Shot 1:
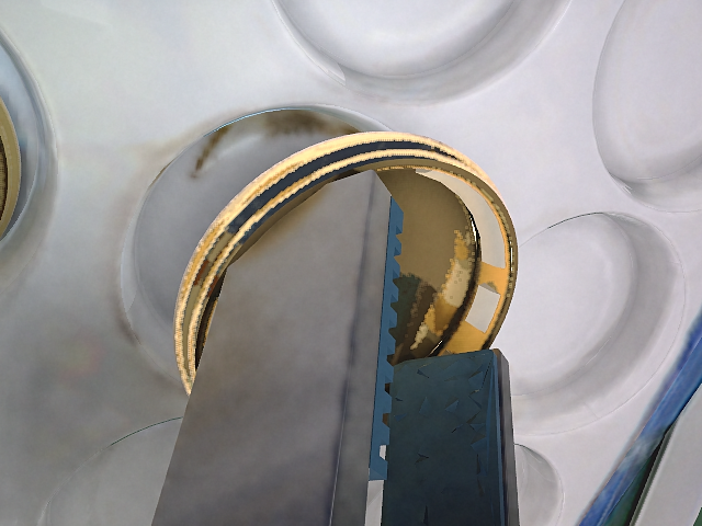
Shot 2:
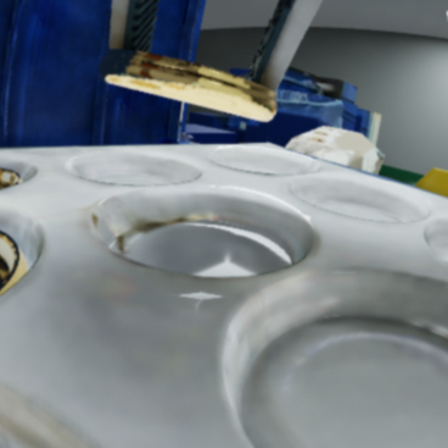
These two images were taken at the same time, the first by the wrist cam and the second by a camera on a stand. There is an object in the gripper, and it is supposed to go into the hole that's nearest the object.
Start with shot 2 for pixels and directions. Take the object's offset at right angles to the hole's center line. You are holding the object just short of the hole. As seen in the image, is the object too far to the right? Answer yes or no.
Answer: No
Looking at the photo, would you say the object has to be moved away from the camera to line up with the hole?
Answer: No
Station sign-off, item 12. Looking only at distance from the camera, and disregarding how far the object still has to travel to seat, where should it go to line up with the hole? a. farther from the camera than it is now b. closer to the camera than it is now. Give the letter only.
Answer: b
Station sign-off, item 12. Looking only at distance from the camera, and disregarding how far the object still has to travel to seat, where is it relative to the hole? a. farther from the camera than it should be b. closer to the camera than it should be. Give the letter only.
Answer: a
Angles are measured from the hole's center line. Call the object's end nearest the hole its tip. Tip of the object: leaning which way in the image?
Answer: Left
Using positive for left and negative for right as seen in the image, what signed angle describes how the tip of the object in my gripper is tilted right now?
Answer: 8°
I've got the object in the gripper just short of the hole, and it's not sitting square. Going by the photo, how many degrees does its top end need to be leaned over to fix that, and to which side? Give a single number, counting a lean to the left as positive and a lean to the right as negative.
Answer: 8°
